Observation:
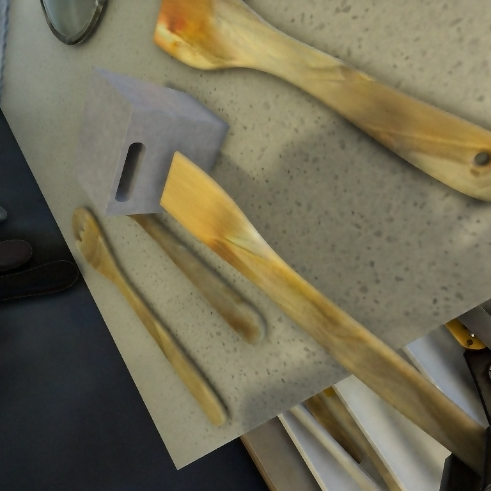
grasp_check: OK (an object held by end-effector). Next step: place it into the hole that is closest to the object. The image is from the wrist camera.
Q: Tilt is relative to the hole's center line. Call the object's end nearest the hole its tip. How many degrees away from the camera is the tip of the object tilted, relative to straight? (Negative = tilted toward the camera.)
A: 2°

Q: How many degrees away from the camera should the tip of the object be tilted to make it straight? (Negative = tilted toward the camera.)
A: -2°

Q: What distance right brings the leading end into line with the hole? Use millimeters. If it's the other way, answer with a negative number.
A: -16

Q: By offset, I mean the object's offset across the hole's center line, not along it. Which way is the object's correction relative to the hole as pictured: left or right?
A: Left

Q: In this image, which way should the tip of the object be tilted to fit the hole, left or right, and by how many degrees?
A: Right, 5 degrees

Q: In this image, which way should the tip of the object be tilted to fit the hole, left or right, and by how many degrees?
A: Right, 5 degrees

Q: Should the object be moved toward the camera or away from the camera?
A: toward the camera
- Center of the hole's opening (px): x=130, y=173
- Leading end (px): x=168, y=178
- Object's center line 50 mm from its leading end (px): x=219, y=221
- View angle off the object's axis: 46 degrees
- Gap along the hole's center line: 12 mm
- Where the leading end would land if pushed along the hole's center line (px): x=159, y=168
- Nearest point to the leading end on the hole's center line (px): x=139, y=184
